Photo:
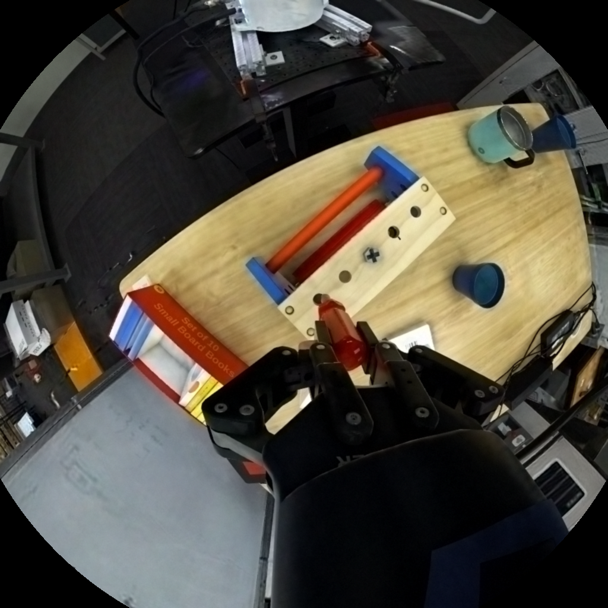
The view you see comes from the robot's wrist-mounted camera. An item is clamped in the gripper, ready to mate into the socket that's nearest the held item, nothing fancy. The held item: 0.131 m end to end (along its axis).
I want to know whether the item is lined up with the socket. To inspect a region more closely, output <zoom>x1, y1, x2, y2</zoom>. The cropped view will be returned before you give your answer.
<zoom>260, 260, 360, 360</zoom>
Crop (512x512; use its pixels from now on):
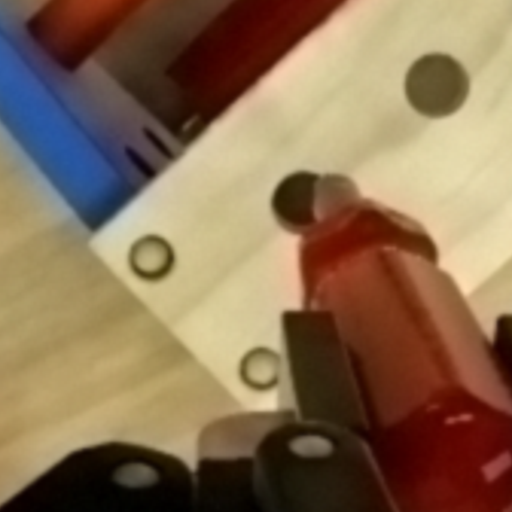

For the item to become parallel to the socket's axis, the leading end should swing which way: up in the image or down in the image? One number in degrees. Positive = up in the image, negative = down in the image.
-5

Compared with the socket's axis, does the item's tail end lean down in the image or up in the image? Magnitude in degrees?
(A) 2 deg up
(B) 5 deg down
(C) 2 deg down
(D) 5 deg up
B

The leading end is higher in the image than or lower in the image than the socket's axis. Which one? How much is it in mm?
8.3 mm higher
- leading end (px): (328, 181)
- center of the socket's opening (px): (304, 203)
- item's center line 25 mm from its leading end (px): (343, 217)
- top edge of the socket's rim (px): (304, 171)
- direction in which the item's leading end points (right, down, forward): [-0.04, -0.31, 0.95]
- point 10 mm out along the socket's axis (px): (306, 213)
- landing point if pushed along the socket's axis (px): (324, 168)
